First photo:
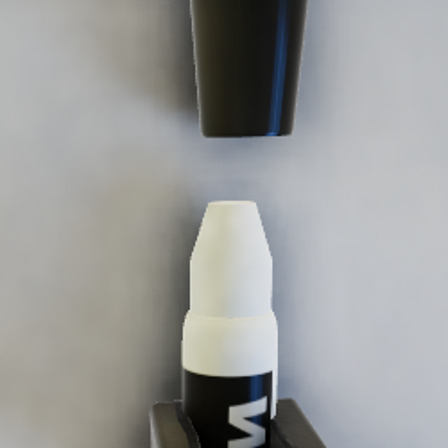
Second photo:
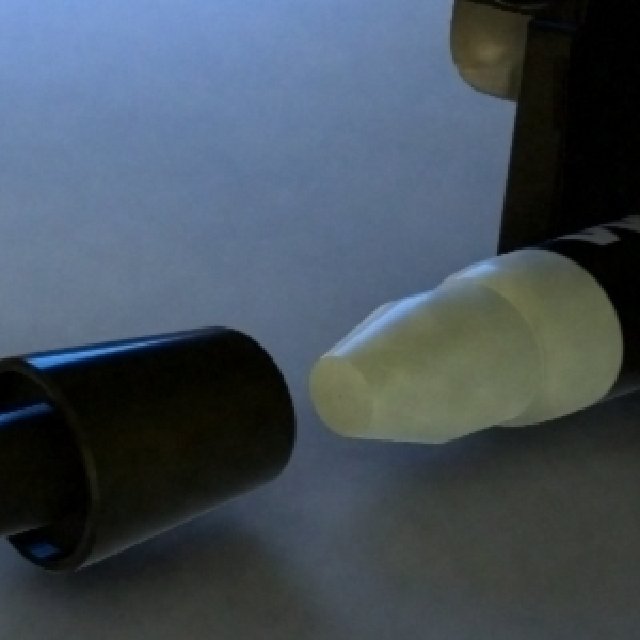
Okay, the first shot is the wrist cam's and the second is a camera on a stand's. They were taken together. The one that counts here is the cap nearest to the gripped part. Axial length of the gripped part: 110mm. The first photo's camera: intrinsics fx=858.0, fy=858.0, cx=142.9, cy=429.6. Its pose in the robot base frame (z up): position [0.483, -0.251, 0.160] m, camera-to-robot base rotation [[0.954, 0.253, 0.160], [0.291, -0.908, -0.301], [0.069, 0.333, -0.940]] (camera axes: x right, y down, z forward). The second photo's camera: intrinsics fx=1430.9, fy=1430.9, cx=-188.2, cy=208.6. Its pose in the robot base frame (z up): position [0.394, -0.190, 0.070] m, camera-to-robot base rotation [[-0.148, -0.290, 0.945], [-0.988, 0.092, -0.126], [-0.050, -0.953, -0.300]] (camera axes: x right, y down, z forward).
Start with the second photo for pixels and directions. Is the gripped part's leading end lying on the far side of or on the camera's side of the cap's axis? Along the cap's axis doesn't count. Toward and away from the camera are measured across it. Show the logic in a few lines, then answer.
The second photo: leading end at (340, 396), cap at (234, 405)
The first photo: leading end at (231, 202), cap at (246, 133)
Let g be the gap along the axis, d the offset away from the second photo's camera, and s the offset downward in the second photo
s ≈ 1.9 mm
In the second photo it looks 9.6 mm out along the axis: 0.78 g - 0.63 d + 0.01 s = 9.6
In the first photo it looks 11.2 mm out along the axis: 1.0 g - 0.02 d - 0.02 s = 11.2
Solving: g = 11.2 mm, d = -1.3 mm
Answer: Camera's side
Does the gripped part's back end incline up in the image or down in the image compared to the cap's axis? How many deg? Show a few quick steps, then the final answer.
Leading end at (340, 396)
30 mm back along its center line: (554, 327)
If it were straight, that would be at (552, 333)
The difference has a component of 5.6 px up in the image
At about 9.88 px/mm, that's 5.6 / 9.88 = 0.6 mm
Its back end leans asin(0.6 / 30) = 1° that way, so its leading end points down in the image
Answer: 1° up
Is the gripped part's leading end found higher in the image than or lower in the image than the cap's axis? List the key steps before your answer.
Leading end at (340, 396), cap at (234, 405)
Gap along the axis ≈ 11.2 mm
Pushed straight in, it lands at (251, 422)
Its miss has a component of 20.9 px down in the image
Scale that way ≈ 11.03 px/mm
Offset = 20.9 / 11.03 = 1.9 mm
Answer: Lower
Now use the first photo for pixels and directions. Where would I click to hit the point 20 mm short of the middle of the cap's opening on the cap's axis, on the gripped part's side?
(244, 254)
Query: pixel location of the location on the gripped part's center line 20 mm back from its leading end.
(229, 317)
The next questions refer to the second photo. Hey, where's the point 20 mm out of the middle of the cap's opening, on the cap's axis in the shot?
(389, 361)
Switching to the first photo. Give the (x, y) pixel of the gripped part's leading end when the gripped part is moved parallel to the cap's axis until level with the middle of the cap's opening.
(232, 133)
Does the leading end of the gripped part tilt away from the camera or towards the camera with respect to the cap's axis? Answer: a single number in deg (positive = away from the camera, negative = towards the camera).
+2
